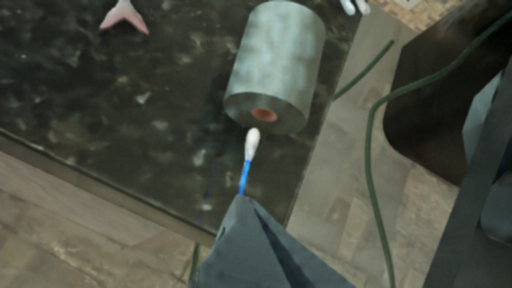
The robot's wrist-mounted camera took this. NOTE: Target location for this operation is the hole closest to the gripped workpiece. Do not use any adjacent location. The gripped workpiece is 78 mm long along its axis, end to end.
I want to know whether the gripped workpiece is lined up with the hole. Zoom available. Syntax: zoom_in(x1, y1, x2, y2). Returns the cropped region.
zoom_in(190, 70, 310, 190)
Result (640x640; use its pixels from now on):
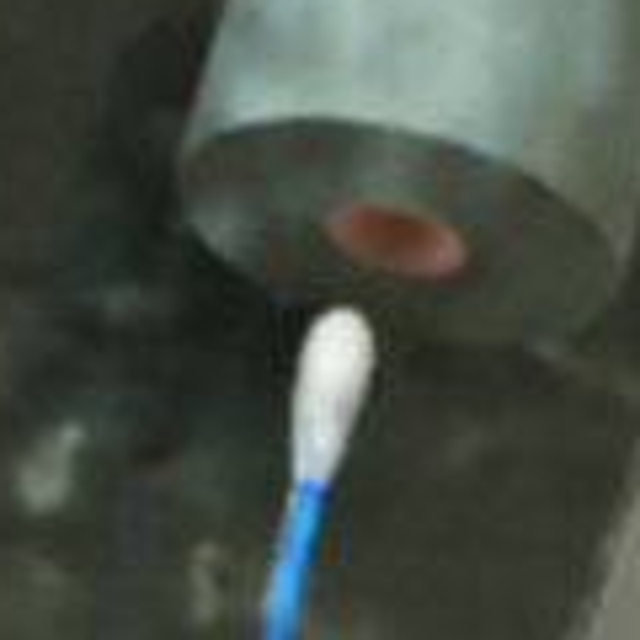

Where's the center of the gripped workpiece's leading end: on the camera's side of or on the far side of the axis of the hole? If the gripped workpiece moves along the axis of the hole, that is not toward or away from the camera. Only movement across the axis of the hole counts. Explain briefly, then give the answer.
Leading end at (346, 316), hole at (396, 240)
Gap along the axis ≈ 5.9 mm
Pushed straight in, it lands at (362, 254)
Its miss has a component of 22.6 px away from the camera
Scale that way ≈ 5.18 px/mm
Offset = 22.6 / 5.18 = 4.4 mm
Answer: far side

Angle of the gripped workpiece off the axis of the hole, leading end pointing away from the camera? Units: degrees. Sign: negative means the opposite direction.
9

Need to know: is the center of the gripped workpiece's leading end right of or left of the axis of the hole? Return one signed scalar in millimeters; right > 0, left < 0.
-2.4

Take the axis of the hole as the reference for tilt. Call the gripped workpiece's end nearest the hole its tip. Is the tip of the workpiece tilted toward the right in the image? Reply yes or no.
no

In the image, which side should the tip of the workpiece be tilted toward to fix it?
Right

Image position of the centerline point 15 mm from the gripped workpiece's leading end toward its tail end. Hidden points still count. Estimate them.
(312, 470)

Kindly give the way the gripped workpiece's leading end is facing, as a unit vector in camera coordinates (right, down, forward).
[0.18, -0.84, 0.50]

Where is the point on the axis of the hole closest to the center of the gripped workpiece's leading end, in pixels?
(379, 302)

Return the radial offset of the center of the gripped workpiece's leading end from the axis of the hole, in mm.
5.0
